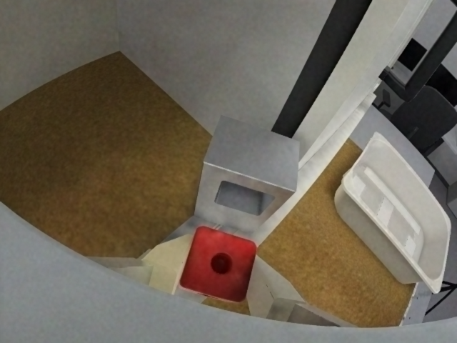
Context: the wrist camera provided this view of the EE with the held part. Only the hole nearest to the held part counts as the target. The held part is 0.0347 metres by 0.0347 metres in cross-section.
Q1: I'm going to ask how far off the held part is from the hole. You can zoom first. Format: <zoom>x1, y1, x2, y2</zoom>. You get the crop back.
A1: <zoom>140, 130, 340, 330</zoom>
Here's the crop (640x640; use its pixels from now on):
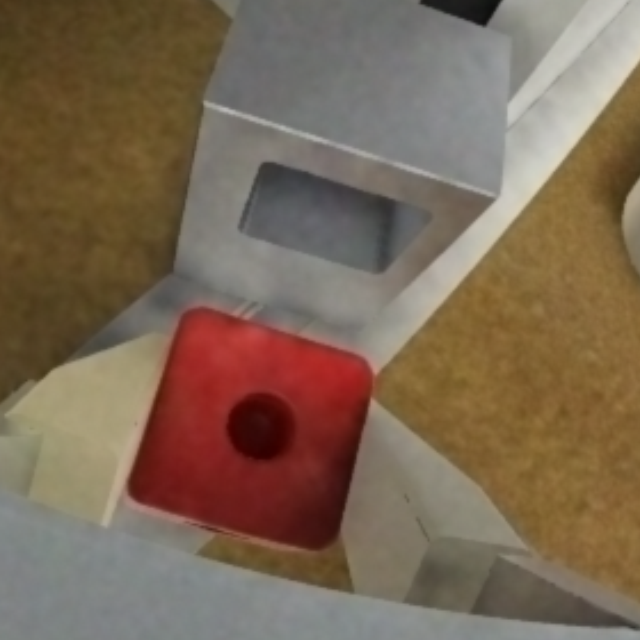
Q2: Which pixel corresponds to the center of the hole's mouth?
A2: (328, 224)
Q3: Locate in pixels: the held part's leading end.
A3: (265, 352)
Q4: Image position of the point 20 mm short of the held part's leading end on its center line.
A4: (237, 453)
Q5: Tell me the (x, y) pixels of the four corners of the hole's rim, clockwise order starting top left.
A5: (262, 158), (437, 212), (380, 276), (235, 232)
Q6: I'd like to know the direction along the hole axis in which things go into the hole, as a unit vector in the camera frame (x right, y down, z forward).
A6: [0.23, -0.80, 0.55]
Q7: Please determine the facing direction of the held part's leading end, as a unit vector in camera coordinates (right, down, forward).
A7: [0.24, -0.80, 0.55]
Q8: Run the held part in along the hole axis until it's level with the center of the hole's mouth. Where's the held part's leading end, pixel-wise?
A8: (302, 208)
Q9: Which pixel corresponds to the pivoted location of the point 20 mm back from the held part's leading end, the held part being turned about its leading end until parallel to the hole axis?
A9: (238, 453)
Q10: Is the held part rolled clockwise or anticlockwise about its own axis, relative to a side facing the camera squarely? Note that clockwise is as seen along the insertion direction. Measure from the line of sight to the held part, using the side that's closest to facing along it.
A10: Clockwise
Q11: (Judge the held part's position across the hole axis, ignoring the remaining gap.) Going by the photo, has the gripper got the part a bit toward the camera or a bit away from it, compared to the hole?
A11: A bit toward the camera, 4 mm.
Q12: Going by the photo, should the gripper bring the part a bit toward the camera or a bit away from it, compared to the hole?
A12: A bit away from the camera, 4 mm.
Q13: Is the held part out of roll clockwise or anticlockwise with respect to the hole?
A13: Clockwise
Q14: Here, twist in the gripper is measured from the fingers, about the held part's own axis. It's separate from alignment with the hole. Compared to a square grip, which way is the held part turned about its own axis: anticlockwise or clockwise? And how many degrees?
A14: 2.8° clockwise
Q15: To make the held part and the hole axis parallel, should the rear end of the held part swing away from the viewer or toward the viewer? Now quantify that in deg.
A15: 0.6° away
